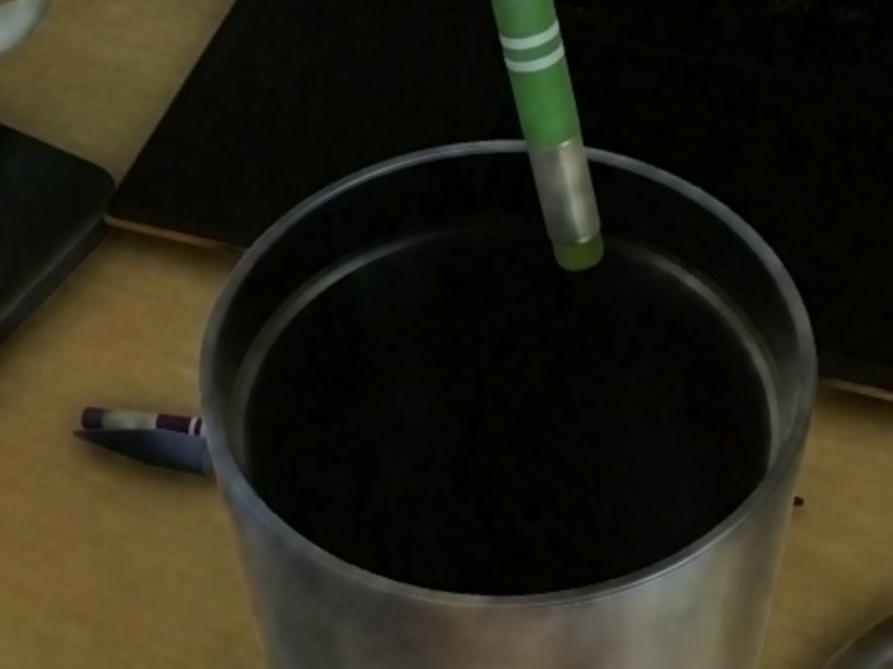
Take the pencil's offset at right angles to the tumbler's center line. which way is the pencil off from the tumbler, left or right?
right

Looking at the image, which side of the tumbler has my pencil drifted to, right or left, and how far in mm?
Right, 10.2 mm

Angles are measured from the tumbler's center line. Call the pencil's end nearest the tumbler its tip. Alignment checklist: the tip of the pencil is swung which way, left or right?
right

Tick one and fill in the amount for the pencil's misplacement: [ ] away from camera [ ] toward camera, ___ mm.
Away from camera, 9.4 mm

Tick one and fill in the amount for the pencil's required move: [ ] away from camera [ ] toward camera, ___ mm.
Toward camera, 9.4 mm

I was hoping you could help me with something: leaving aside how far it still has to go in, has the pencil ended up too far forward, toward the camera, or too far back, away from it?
back

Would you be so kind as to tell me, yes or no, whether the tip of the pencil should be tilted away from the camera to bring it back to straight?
Yes

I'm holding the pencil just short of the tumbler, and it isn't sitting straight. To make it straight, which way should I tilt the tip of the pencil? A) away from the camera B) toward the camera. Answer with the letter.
A

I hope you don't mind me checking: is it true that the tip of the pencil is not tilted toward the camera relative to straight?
No
